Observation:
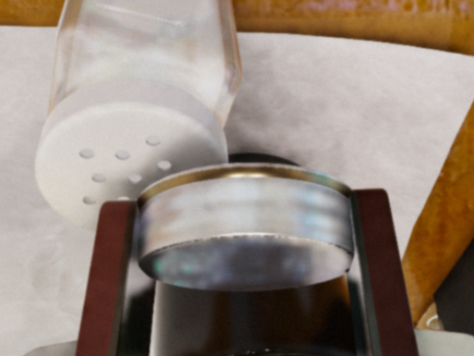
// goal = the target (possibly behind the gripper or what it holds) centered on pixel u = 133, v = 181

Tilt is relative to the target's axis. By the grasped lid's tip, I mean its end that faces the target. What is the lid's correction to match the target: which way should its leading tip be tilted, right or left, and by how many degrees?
Left, 2 degrees
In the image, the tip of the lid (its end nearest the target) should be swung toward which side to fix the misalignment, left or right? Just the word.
left
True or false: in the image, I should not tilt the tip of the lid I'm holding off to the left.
False
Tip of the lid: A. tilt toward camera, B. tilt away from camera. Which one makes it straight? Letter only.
B
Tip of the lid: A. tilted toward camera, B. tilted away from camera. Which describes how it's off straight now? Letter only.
A
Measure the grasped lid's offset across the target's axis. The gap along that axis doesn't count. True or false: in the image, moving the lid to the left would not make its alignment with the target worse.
True
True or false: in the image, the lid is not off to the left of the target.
True
